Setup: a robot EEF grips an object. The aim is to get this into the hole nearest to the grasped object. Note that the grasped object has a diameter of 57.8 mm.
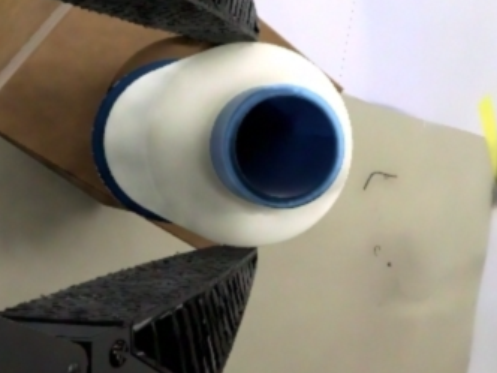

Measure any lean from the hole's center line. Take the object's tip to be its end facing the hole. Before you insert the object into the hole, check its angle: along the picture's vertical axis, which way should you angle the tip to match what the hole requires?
Up
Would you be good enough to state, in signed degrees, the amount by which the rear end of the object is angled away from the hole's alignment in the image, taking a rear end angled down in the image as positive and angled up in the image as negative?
-13°
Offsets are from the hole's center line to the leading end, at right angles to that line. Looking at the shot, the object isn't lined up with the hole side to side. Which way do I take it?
Right
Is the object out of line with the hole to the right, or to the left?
left
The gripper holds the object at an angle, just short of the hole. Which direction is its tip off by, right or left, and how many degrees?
Left, 3 degrees
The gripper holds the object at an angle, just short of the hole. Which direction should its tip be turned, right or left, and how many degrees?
Right, 3 degrees
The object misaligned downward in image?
Yes
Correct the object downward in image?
No
